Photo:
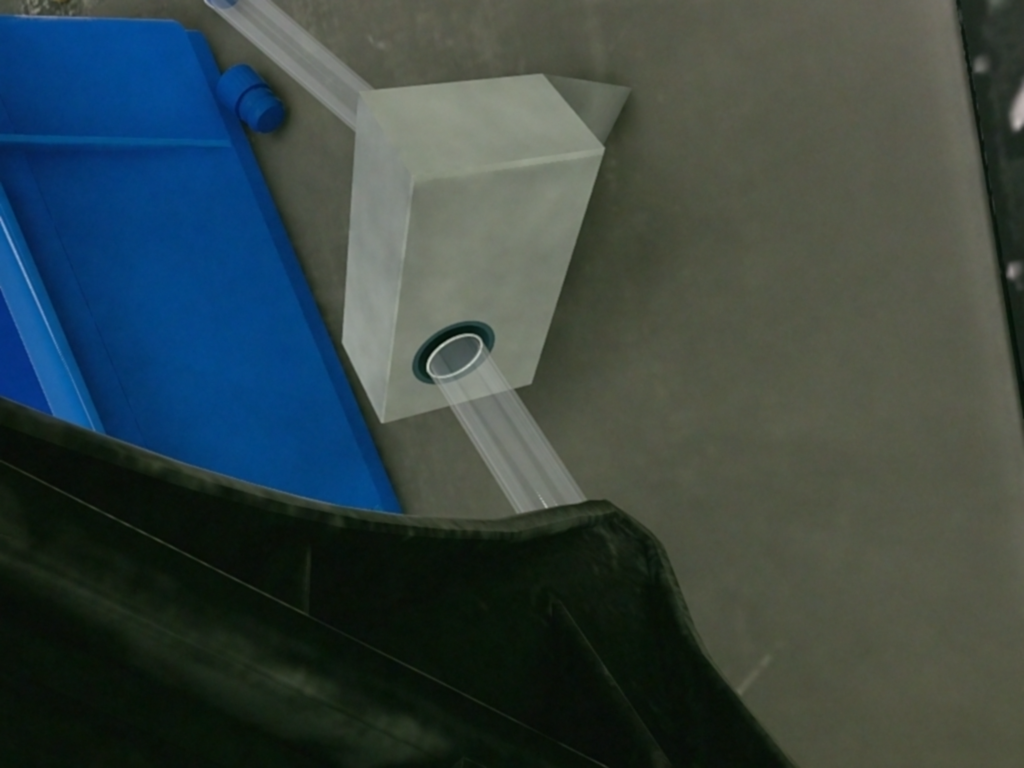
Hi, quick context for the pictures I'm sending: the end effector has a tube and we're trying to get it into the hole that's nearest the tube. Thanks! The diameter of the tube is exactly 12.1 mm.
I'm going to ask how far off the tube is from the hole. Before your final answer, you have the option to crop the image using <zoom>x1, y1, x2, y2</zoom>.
<zoom>330, 290, 580, 540</zoom>
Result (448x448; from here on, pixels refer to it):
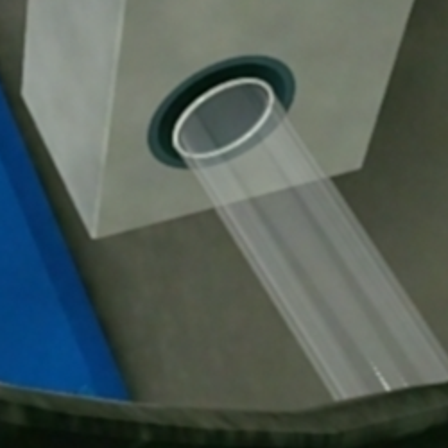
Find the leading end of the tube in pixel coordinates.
[223, 117]
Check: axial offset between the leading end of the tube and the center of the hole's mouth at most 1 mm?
Yes
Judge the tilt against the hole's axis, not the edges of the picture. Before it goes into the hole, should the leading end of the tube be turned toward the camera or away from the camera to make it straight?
away
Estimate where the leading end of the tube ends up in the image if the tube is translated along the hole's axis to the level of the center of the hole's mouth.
[220, 112]
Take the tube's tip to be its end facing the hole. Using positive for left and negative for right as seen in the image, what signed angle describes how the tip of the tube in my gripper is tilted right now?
2°
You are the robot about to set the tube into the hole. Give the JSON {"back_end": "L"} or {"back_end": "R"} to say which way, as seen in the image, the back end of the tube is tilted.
{"back_end": "R"}
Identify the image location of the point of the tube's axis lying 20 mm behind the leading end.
[313, 257]
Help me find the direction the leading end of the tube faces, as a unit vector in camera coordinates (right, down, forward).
[-0.49, -0.73, 0.47]
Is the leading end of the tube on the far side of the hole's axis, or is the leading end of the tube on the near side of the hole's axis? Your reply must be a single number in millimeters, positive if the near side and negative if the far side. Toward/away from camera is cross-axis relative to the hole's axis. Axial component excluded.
0.4
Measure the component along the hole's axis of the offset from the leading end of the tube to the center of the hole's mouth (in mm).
0.8
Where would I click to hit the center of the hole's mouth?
[222, 113]
